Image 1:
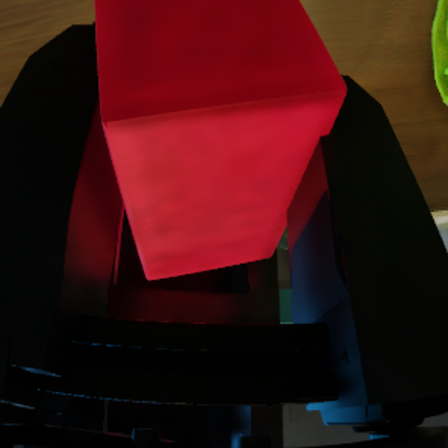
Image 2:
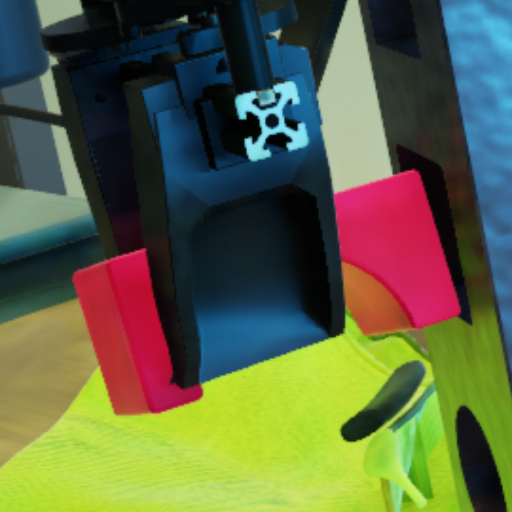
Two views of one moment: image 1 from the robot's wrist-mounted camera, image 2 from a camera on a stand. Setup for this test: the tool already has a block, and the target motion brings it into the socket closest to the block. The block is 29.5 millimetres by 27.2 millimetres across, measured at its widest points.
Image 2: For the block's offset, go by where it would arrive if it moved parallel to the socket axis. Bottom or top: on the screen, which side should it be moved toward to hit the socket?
top
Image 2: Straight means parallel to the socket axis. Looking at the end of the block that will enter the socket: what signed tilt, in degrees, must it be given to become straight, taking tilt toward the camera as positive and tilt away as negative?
7°
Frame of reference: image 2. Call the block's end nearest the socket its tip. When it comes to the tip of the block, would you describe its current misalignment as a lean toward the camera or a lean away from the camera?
Away
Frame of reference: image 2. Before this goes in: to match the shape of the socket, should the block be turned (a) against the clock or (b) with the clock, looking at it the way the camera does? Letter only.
b
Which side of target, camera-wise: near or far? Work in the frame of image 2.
Far.
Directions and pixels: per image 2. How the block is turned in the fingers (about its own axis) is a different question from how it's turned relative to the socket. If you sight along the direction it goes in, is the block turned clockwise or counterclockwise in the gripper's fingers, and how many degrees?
Counterclockwise, 13 degrees
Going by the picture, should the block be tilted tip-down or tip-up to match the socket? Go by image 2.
tip-down
